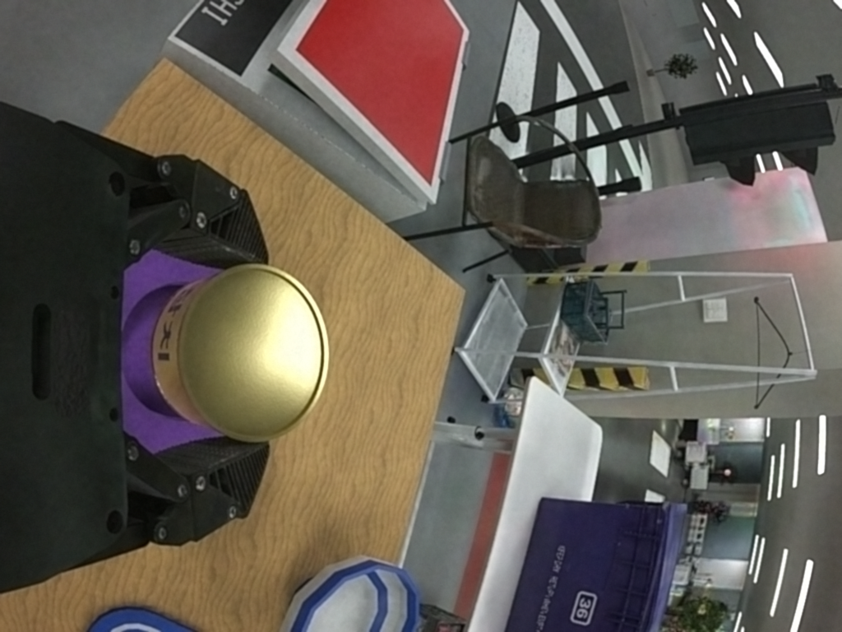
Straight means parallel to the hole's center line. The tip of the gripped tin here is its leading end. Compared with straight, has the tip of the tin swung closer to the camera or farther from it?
closer
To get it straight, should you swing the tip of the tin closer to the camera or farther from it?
farther
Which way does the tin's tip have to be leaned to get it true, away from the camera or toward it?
Away
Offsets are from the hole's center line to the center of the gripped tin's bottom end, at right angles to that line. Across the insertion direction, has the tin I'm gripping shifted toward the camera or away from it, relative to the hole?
It has shifted away from the camera.
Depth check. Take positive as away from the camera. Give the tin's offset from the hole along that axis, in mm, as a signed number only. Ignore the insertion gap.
+8.6
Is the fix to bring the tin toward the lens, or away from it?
Toward the lens, 8.6 mm.
